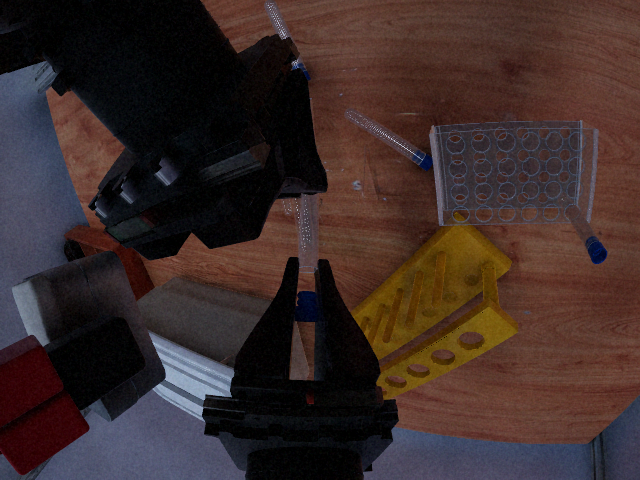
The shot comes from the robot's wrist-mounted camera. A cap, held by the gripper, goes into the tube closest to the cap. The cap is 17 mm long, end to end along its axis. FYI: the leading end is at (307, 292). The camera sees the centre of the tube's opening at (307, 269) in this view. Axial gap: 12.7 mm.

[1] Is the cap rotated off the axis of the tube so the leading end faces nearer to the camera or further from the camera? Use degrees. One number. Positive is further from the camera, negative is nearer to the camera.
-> -6.0
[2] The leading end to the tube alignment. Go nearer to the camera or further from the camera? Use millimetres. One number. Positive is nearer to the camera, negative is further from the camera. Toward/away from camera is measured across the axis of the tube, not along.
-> +2
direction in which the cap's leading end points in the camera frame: [0.02, -0.96, 0.29]
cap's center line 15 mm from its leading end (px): (306, 318)
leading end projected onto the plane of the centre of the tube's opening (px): (307, 270)
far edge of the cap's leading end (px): (307, 293)
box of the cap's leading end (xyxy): [297, 290, 316, 293]
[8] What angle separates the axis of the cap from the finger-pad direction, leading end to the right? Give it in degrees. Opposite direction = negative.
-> -0.3
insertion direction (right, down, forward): [0.01, -0.92, 0.39]
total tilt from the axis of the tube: 6.0°
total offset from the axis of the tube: 2 mm
